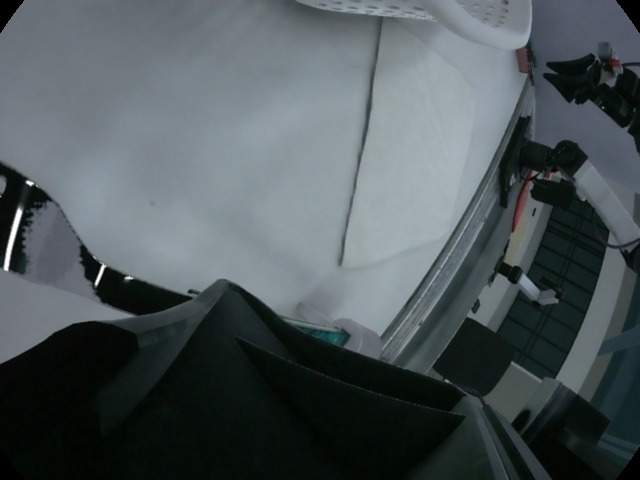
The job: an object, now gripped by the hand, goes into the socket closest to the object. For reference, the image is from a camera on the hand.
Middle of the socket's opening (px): (341, 339)
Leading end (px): (338, 337)
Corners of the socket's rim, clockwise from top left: (341, 327), (351, 335), (340, 351), (330, 343)
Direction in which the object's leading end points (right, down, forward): [0.44, 0.37, 0.82]
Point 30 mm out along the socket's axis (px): (318, 330)
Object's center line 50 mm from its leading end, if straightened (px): (292, 320)
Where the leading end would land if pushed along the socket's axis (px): (343, 339)
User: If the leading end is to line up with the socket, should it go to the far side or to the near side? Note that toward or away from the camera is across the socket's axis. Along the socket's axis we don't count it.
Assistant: Far side
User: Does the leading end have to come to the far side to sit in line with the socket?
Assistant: Yes
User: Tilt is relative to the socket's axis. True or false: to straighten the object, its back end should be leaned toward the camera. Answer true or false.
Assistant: false
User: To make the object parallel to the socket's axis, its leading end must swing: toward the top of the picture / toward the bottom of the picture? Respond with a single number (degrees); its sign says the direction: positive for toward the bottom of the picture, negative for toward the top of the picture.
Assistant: +5
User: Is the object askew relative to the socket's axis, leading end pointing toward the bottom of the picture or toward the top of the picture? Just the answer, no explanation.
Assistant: Up
